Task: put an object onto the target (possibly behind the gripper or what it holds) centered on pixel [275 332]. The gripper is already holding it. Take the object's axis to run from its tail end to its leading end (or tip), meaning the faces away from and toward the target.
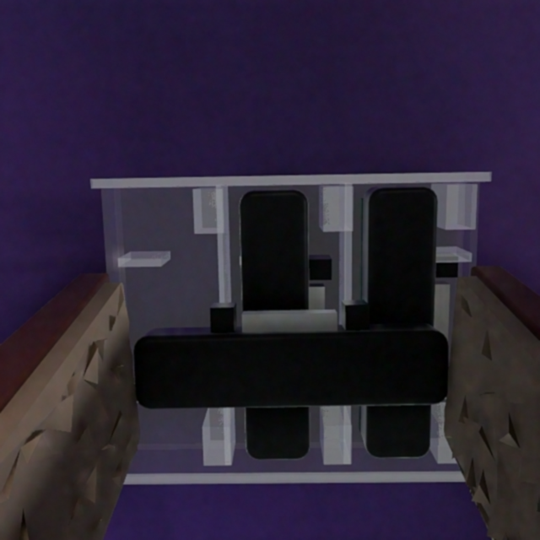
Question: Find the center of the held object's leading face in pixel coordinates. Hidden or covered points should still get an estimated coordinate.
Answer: (289, 346)
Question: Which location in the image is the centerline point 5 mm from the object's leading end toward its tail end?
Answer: (290, 355)
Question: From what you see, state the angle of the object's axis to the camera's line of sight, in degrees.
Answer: 12°
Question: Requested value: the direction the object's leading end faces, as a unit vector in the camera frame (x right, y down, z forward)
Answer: [0.02, -0.08, 1.00]
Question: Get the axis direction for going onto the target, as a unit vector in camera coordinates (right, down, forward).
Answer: [0.02, -0.17, 0.99]
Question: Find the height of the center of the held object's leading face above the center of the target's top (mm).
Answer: 2.5 mm
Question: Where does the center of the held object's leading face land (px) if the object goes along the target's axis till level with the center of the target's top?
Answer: (289, 341)
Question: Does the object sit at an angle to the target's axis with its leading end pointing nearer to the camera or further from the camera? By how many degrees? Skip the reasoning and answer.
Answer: further, 5°
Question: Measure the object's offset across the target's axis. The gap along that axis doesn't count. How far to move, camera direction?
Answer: 1.4 mm toward the camera.
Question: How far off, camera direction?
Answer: 1.4 mm too far from the camera.
